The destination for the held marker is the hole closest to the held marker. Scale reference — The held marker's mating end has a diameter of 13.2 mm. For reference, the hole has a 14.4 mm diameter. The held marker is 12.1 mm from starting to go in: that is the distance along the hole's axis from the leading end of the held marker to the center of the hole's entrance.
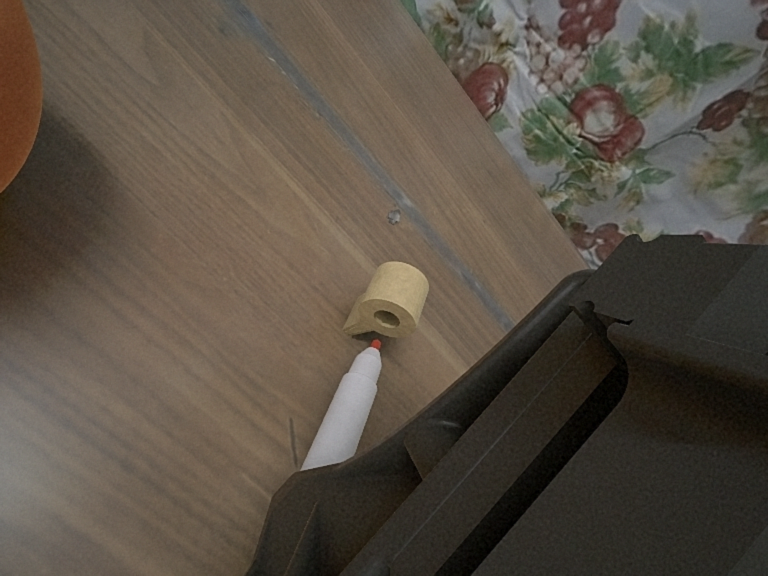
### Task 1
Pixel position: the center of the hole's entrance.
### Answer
[386, 319]

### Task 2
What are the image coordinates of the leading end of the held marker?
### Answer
[377, 339]

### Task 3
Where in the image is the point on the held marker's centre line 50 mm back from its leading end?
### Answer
[340, 430]

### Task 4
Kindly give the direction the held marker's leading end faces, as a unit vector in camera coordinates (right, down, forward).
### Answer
[0.28, -0.62, 0.73]

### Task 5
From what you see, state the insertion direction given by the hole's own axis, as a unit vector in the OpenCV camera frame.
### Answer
[0.32, -0.72, 0.62]

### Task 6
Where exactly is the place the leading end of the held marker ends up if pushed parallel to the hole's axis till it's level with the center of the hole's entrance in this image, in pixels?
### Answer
[385, 321]

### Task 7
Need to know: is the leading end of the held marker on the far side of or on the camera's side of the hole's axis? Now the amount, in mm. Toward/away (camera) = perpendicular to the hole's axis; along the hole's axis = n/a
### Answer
far side, 2.2 mm

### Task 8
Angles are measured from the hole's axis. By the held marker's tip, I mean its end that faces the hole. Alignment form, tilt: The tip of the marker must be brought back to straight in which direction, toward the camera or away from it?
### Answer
The tip must be brought back 9° toward the camera.

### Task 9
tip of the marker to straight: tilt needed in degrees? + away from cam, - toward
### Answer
-9°
